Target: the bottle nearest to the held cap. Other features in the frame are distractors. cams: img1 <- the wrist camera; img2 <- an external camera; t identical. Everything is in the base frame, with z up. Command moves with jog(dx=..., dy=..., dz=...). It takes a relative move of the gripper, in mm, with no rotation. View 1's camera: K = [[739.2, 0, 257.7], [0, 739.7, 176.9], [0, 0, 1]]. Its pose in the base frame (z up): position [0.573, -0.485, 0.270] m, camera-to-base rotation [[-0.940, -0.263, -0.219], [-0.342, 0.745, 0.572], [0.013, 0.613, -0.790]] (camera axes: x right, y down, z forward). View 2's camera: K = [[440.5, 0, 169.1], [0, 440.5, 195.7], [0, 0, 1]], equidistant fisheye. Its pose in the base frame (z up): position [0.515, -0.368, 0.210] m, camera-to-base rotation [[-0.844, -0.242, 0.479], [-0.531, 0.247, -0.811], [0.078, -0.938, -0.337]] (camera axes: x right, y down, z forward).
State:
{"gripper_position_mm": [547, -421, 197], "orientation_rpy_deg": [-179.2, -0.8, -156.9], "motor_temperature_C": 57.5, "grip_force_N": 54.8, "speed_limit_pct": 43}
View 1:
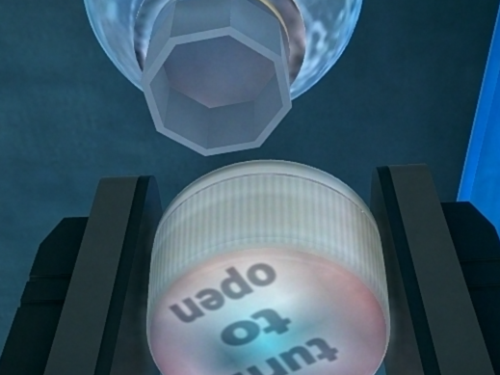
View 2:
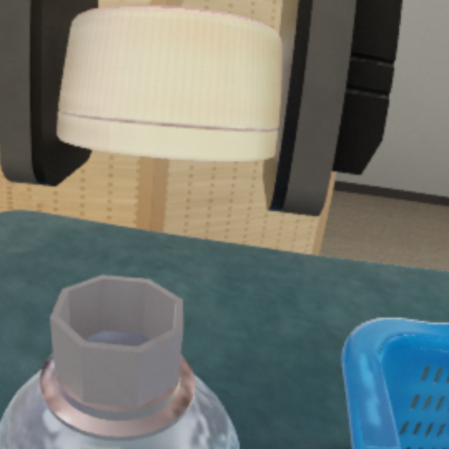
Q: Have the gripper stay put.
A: jog(dx=0, dy=0, dz=0)
